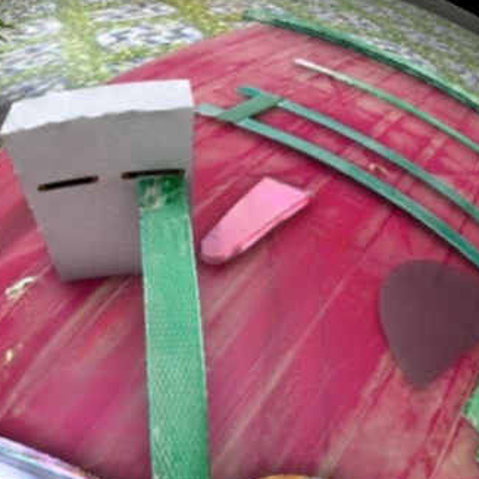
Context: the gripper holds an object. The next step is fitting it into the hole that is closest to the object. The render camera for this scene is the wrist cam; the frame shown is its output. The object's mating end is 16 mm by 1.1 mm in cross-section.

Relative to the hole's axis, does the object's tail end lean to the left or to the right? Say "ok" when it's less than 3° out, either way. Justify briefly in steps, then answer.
Leading end at (160, 176)
50 mm back along its center line: (166, 287)
If it were straight, that would be at (165, 275)
The difference has a component of 1.0 px to the right
At about 3.51 px/mm, that's 1.0 / 3.51 = 0.3 mm
Its tail end leans asin(0.3 / 50) = 0° that way
So: ok
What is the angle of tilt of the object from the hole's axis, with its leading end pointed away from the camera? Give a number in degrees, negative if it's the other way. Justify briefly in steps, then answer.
If it were straight, the object would be seen about 36° from end-on
It's seen about 43° from end-on
Its tail end leans 43 - 36 = 7° further from the camera, so its leading end points nearer to the camera
So: -7
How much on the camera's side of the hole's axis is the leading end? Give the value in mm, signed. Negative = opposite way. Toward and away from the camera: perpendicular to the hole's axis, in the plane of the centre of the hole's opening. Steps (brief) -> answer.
Leading end at (160, 176), hole at (153, 173)
Gap along the axis ≈ 1.5 mm
Pushed straight in, it lands at (160, 174)
Its miss has a component of 0.9 px further from the camera
Scale that way ≈ 2.09 px/mm
Offset = 0.9 / 2.09 = 0.4 mm
So: -0.4
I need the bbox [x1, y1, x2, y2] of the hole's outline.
[126, 169, 179, 178]
